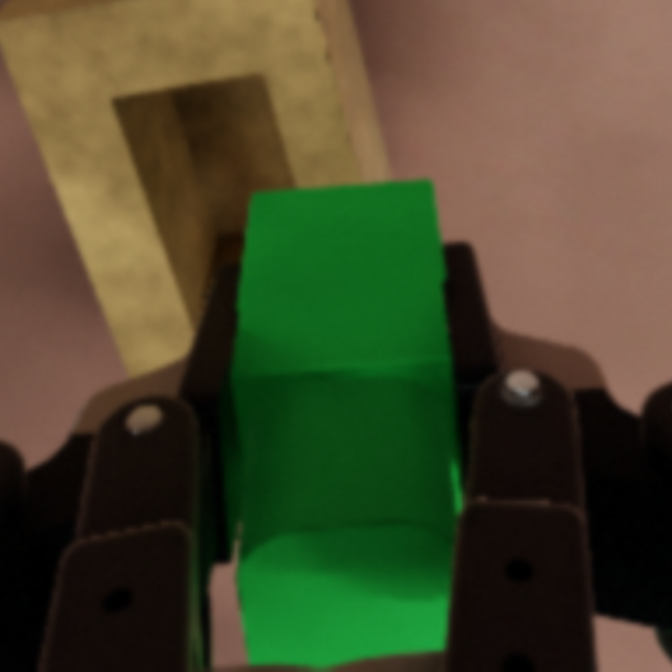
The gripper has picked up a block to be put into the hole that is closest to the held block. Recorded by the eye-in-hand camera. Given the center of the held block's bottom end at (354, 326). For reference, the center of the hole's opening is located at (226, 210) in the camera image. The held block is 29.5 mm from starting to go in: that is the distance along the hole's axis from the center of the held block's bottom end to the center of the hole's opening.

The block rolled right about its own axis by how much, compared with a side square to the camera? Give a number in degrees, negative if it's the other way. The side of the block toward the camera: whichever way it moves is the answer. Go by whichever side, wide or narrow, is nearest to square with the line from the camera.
-3

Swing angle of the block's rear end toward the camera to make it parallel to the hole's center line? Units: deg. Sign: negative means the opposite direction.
-1

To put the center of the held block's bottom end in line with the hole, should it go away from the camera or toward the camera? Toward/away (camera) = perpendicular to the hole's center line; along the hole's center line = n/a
Away

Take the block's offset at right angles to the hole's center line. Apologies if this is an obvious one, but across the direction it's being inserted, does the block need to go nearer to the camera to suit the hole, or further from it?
further

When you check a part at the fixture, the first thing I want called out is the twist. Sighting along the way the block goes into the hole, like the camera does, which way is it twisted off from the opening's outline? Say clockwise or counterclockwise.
clockwise

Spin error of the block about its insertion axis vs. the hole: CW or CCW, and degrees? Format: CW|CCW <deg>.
CW 8

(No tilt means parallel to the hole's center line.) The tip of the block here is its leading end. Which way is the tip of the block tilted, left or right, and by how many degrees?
Left, 3 degrees

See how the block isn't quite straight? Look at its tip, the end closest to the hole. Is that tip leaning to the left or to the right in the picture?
Left
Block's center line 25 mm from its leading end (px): (357, 456)
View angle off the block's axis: 46°
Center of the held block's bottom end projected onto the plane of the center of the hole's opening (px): (360, 211)
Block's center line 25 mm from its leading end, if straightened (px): (347, 458)
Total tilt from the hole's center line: 4°
